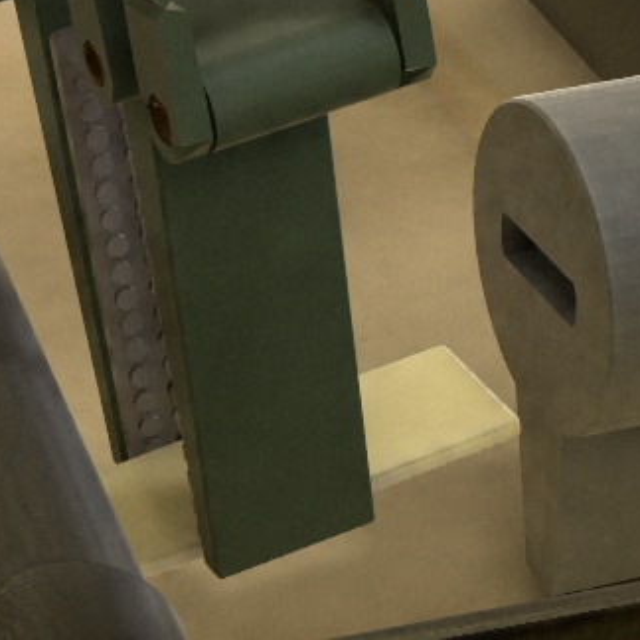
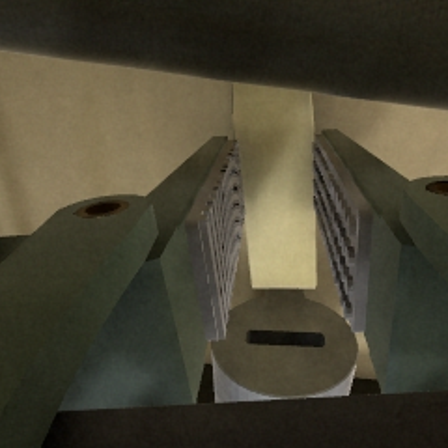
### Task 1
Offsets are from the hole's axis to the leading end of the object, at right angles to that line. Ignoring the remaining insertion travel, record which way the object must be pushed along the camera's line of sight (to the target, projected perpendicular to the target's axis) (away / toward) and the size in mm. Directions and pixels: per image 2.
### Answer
Toward, 16.7 mm
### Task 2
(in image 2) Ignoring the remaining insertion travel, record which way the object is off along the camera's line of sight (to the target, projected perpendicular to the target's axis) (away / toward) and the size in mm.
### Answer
Away, 16.7 mm
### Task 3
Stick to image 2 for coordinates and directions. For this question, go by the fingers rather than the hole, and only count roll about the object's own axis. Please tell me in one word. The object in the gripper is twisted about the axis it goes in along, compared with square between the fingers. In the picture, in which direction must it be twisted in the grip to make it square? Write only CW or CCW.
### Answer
CCW
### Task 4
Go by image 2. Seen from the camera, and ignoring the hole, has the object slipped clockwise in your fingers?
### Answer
Yes
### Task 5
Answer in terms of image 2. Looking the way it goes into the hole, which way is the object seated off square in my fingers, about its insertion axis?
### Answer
Clockwise
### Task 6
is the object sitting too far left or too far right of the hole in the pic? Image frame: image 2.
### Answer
too far left
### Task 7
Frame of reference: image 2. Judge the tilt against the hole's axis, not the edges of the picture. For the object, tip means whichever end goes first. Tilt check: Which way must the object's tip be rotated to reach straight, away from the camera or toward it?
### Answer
The tip must be rotated 6° away from the camera.
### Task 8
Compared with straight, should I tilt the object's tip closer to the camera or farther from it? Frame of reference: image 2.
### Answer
Farther from the camera.
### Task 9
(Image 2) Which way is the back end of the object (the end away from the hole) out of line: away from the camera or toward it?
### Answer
Away from the camera
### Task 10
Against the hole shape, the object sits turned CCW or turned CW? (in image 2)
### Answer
CW
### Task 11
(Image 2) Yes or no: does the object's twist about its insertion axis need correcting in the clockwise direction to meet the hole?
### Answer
No
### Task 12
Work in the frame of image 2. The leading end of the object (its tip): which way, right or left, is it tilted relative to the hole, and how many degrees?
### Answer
Right, 7°
